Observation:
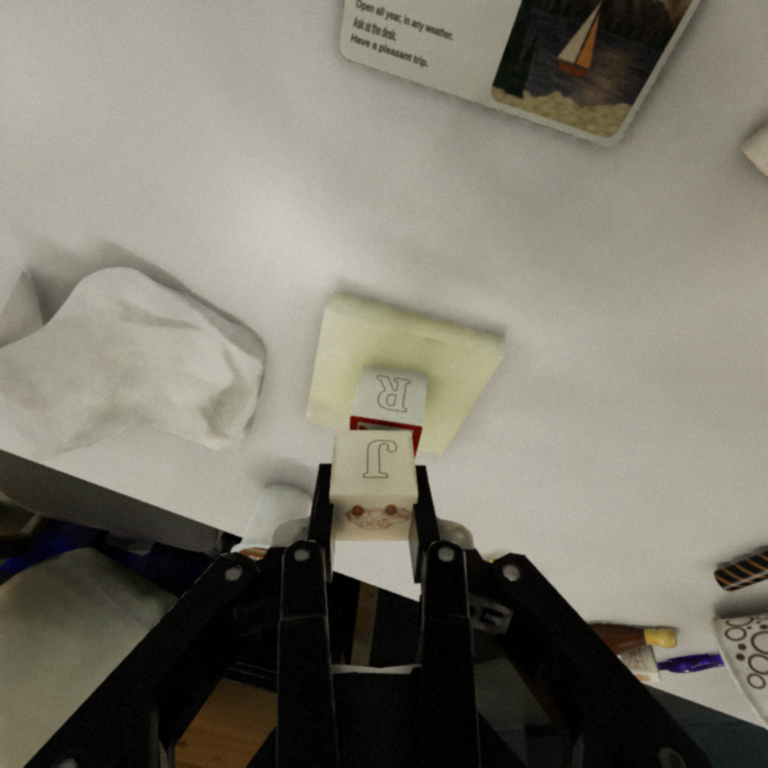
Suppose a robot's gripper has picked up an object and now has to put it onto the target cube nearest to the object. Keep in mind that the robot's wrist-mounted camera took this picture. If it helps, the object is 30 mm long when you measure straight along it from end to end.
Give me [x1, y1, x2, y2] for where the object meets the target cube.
[310, 370, 490, 550]
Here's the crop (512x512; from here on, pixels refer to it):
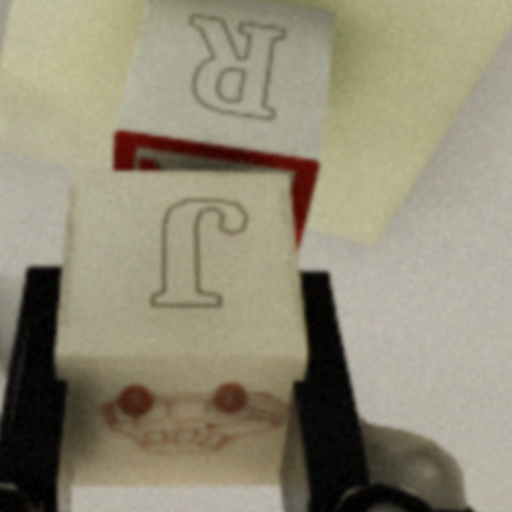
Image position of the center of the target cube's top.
[208, 207]
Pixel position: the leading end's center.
[177, 239]
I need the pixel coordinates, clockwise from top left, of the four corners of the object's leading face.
[70, 167], [288, 169], [272, 304], [76, 303]
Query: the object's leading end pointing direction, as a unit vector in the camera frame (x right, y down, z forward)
[-0.03, -0.63, 0.78]
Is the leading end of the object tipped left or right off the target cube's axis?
Left
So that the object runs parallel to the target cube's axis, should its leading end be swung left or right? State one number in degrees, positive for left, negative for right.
-9
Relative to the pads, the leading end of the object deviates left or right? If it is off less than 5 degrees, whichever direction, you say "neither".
neither
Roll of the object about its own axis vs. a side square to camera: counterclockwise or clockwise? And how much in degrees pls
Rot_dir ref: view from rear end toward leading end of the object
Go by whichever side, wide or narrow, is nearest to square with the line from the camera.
Clockwise, 2 degrees
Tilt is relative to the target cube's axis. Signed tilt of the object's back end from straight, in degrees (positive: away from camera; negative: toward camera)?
-7°
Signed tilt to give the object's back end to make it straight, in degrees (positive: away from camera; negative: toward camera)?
+7°
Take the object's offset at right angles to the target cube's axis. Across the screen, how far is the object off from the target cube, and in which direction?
3.7 mm to the left
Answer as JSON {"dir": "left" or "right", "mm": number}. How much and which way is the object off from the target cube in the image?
{"dir": "left", "mm": 3.7}
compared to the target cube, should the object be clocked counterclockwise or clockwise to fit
clockwise
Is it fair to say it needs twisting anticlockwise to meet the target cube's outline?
No
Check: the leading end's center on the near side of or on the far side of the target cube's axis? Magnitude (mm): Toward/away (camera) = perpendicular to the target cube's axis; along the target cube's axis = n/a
Far side, 0.5 mm
